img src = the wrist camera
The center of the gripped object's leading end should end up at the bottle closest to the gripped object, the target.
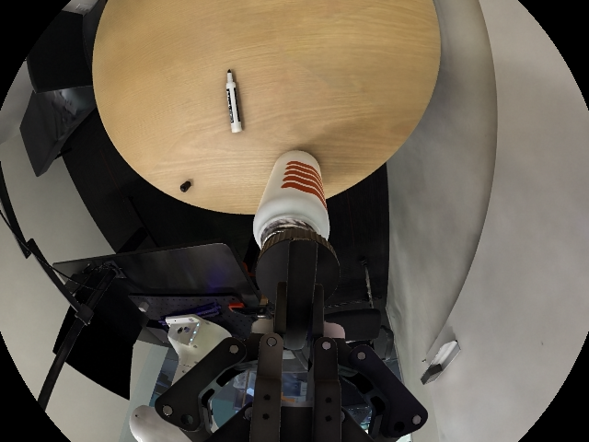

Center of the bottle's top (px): [288, 252]
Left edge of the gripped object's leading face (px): [258, 262]
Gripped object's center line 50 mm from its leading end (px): [298, 300]
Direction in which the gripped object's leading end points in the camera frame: [0.01, -0.28, 0.96]
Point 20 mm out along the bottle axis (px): [287, 266]
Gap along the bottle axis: 32.3 mm
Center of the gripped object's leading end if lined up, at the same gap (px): [286, 275]
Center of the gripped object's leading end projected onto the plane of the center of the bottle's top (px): [298, 242]
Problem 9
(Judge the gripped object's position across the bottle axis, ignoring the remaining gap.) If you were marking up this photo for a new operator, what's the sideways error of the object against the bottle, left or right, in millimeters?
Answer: Right, 9.2 mm
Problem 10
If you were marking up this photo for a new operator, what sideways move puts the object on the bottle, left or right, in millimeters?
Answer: Left, 9.2 mm
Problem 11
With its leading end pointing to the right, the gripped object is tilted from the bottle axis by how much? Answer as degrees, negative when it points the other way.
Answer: -1.1
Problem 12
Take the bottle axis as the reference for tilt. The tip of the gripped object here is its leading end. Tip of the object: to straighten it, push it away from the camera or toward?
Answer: Toward
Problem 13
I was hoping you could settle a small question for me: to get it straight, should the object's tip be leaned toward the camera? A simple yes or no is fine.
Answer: Yes
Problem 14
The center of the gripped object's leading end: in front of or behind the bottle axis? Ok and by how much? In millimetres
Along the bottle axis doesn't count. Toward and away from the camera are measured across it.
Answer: In front, 14.5 mm
